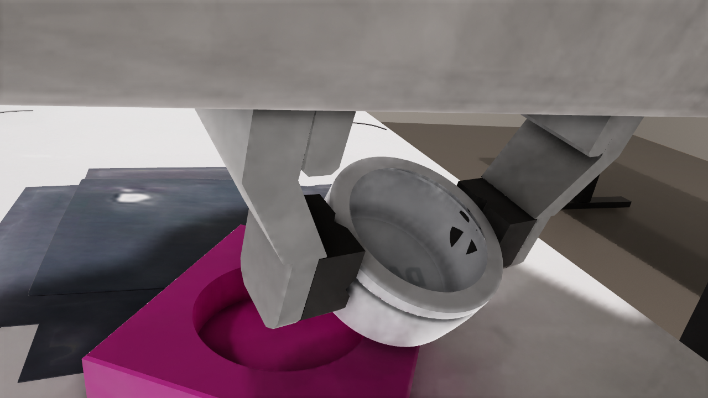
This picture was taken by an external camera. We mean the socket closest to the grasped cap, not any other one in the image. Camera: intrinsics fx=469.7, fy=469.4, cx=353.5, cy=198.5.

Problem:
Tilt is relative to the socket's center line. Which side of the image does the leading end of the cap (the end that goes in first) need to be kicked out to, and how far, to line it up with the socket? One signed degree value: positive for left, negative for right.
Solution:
-16°
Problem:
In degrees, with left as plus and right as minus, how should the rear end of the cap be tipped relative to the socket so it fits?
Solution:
+16°
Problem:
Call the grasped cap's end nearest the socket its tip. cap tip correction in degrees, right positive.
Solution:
16
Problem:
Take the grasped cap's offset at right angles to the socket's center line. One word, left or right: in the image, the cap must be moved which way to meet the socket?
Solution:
left
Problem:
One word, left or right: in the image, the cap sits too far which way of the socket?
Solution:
right
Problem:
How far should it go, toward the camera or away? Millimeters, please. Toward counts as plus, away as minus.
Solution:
-1.2 mm
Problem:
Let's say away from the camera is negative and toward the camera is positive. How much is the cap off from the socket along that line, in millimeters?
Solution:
+1.2 mm
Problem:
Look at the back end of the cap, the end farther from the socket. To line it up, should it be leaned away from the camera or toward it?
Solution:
Away
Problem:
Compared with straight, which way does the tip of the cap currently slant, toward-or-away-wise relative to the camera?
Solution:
Away from the camera
